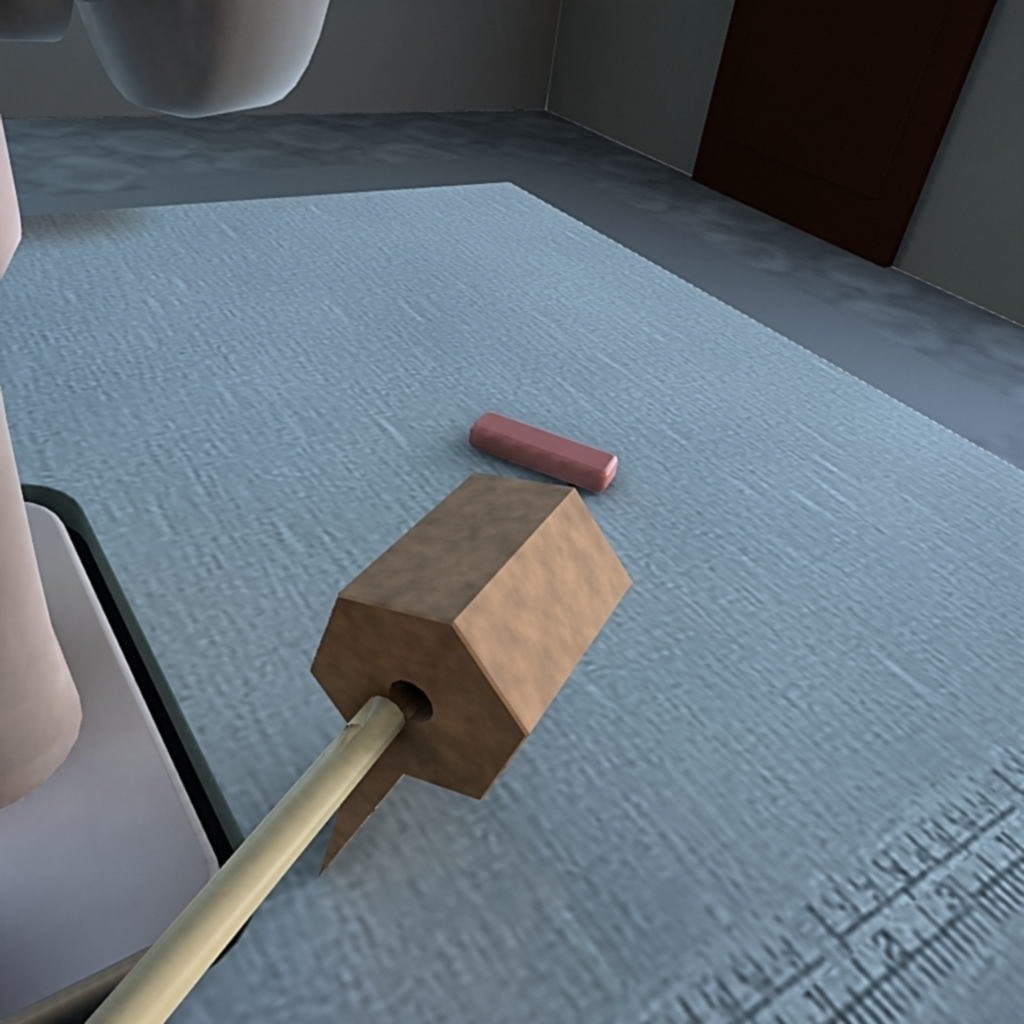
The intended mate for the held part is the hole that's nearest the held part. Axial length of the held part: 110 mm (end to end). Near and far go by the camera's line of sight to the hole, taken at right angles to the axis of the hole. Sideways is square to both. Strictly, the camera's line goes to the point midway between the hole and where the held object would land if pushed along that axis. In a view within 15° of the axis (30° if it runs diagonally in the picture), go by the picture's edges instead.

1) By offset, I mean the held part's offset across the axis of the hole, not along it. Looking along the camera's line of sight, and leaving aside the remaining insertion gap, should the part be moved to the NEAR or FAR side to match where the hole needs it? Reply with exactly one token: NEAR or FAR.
NEAR
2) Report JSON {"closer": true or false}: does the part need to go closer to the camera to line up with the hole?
{"closer": true}
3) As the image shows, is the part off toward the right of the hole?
No
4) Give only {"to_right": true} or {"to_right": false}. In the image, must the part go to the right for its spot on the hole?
{"to_right": true}
